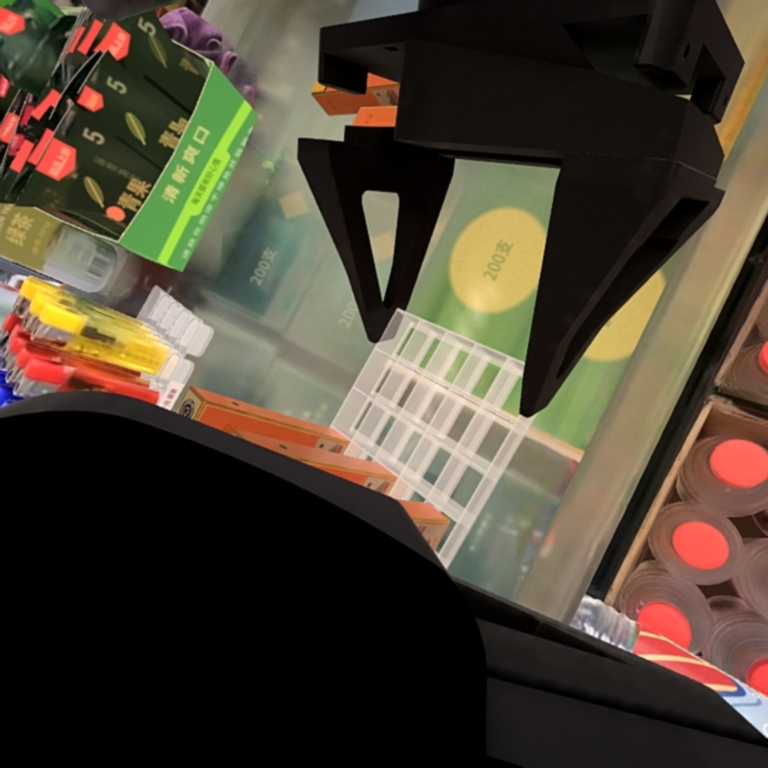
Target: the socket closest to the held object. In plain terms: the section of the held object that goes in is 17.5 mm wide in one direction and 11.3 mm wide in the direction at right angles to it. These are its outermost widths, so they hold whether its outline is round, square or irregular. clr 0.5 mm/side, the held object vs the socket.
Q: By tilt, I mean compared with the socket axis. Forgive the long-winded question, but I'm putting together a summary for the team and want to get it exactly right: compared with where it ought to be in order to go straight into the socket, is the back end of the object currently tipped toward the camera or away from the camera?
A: Away
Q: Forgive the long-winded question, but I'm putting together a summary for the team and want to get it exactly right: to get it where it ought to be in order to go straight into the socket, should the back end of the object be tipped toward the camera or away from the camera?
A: Toward
